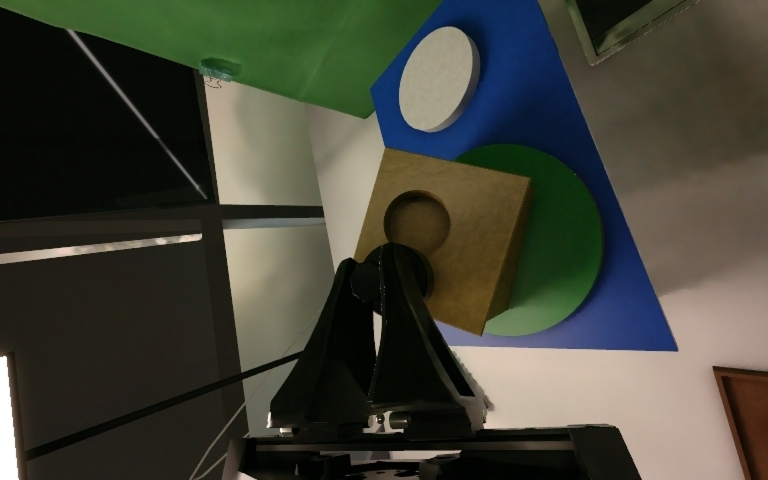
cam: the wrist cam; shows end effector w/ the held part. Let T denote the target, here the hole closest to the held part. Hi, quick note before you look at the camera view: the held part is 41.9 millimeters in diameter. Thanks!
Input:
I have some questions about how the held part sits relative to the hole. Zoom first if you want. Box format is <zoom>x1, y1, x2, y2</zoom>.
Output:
<zoom>220, 130, 510, 420</zoom>
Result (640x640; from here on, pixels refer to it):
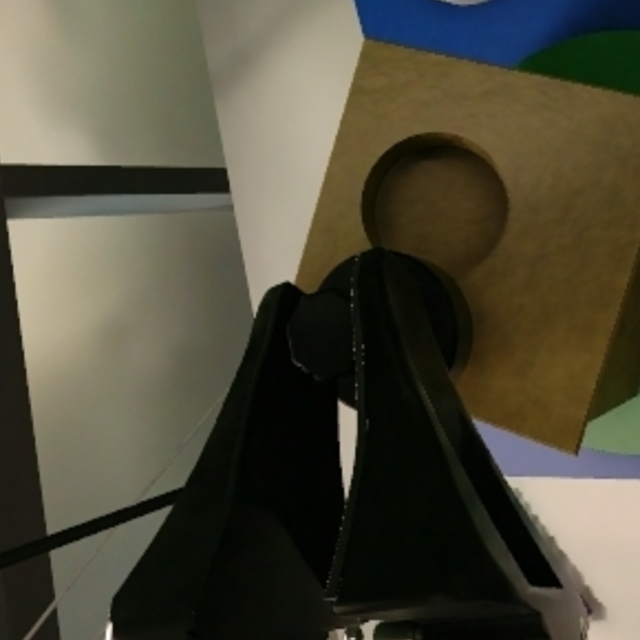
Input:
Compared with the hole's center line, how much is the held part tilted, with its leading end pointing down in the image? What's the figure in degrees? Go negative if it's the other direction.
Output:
5
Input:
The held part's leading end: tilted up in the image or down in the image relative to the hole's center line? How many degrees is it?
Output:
Down, 5°
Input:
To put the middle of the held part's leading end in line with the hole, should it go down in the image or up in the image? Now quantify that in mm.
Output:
Up, 35.1 mm
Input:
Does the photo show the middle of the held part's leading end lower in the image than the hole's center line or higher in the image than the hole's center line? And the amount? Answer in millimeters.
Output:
Lower, 35.1 mm
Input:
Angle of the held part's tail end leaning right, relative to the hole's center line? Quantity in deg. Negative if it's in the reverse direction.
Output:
-11
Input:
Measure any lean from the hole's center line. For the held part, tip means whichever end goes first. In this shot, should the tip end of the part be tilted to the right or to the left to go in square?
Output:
It should be tilted to the left.
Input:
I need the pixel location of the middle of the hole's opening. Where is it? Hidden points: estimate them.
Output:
(432, 205)
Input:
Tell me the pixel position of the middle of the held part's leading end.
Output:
(399, 330)
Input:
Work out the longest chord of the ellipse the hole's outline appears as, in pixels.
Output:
150 px
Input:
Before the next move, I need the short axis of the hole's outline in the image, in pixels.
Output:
146 px
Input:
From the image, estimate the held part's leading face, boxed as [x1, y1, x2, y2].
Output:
[333, 255, 473, 408]
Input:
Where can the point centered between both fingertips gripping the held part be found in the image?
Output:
(337, 283)
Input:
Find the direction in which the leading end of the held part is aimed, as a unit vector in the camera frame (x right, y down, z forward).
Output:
[0.43, 0.11, 0.90]
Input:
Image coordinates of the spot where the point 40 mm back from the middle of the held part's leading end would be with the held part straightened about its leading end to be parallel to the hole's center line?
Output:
(365, 353)
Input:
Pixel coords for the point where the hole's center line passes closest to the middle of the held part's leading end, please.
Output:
(429, 203)
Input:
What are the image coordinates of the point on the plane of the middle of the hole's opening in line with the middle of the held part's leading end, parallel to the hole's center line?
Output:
(404, 327)
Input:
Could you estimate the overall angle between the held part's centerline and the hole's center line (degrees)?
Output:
12°
